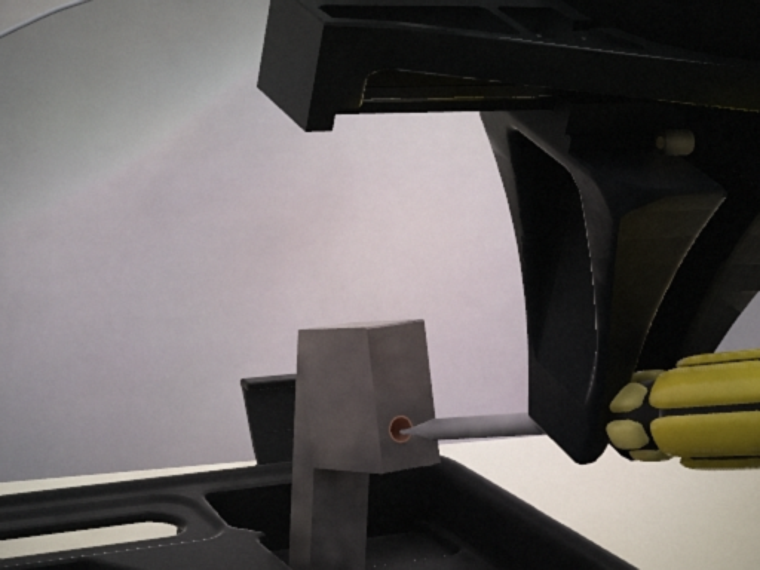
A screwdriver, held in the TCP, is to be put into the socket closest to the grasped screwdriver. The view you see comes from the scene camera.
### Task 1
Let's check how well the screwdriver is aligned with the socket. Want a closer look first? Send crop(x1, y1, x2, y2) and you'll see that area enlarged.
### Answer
crop(340, 340, 490, 490)
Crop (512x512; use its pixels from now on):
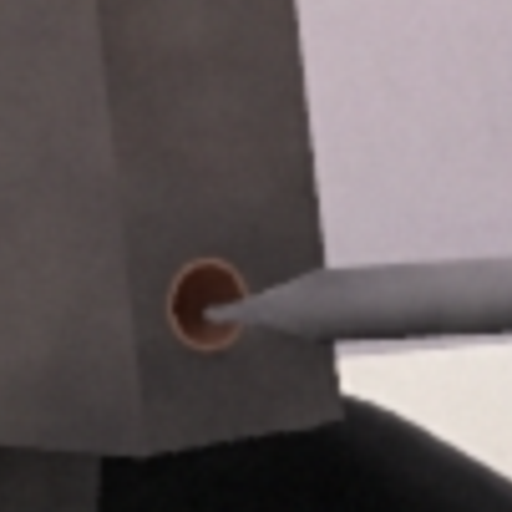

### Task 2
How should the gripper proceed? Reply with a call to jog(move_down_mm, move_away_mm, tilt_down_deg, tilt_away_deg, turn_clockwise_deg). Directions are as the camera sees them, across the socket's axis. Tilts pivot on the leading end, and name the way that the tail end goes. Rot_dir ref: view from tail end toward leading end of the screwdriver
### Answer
jog(-0.4, 1.9, 3, 1, 0)

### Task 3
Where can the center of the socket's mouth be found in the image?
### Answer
(208, 304)

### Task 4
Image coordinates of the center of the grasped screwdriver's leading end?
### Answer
(236, 311)

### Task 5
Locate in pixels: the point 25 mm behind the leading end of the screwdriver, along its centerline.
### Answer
(423, 299)

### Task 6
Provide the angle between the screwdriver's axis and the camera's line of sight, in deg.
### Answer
29°

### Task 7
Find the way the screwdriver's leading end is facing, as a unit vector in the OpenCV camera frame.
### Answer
[-0.48, 0.09, 0.87]

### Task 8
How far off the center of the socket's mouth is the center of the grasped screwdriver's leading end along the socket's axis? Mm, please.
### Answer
7.2 mm

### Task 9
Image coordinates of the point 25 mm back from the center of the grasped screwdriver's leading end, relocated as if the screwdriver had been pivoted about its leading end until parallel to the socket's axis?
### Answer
(429, 321)

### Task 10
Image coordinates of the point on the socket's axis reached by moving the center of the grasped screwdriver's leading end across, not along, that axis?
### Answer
(260, 307)

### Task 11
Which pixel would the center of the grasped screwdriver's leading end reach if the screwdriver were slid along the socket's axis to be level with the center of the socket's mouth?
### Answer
(184, 308)
